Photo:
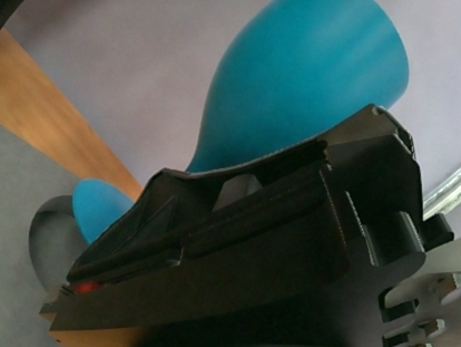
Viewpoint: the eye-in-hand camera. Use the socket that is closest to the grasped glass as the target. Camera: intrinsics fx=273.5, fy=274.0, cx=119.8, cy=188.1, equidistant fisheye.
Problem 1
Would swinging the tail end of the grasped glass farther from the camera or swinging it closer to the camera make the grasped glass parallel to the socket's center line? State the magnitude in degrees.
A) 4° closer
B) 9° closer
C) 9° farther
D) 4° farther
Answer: B
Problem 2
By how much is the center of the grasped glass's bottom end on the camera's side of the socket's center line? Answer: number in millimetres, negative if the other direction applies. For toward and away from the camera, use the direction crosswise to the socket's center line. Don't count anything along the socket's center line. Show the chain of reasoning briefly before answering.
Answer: Leading end at (124, 232), socket at (87, 253)
Gap along the axis ≈ 27.0 mm
Pushed straight in, it lands at (94, 249)
Its miss has a component of 8.3 px farther from the camera
Scale that way ≈ 1.13 px/mm
Offset = 8.3 / 1.13 = 7.3 mm
So: -7.3
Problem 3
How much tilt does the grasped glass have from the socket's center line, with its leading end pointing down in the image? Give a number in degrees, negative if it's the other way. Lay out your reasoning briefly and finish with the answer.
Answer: Leading end at (124, 232)
50 mm back along its center line: (193, 176)
If it were straight, that would be at (198, 190)
The difference has a component of 14.7 px up in the image
At about 2.04 px/mm, that's 14.7 / 2.04 = 7.2 mm
Its tail end leans asin(7.2 / 50) = 8° that way, so its leading end points down in the image
So: +8
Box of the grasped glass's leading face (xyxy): [71, 180, 167, 293]
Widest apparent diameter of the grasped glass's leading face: 134 px
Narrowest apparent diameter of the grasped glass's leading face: 63 px
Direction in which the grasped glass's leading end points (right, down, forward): [-0.69, 0.62, 0.37]
